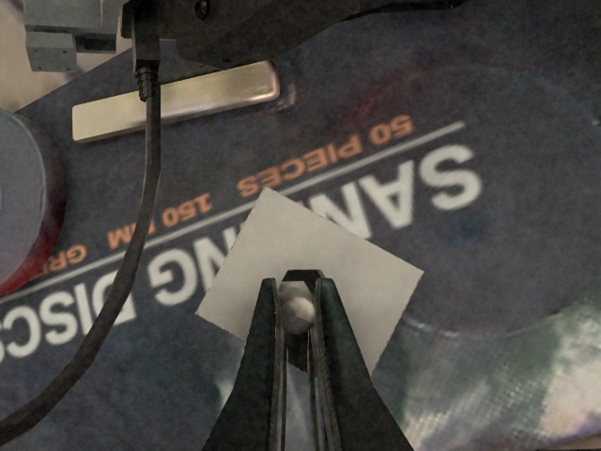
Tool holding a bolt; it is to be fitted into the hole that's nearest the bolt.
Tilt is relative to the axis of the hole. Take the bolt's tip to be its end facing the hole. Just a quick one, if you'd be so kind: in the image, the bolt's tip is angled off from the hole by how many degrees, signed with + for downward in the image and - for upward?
-5°
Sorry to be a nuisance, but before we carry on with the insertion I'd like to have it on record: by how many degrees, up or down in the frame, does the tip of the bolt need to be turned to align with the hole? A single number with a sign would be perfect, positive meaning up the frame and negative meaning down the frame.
-5°
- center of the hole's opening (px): (305, 297)
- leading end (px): (292, 300)
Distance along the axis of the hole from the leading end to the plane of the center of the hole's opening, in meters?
Can't tell exactly from nearly end-on: roughly 0.0000 to 0.0100 m. A side view would help.
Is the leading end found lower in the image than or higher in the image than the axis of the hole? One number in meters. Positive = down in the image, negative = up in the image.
0.0006
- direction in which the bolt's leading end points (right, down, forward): [-0.07, -0.03, 1.00]
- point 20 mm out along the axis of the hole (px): (311, 302)
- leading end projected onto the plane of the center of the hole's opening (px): (292, 299)
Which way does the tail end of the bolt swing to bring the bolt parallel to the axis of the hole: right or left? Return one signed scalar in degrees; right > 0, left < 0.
0
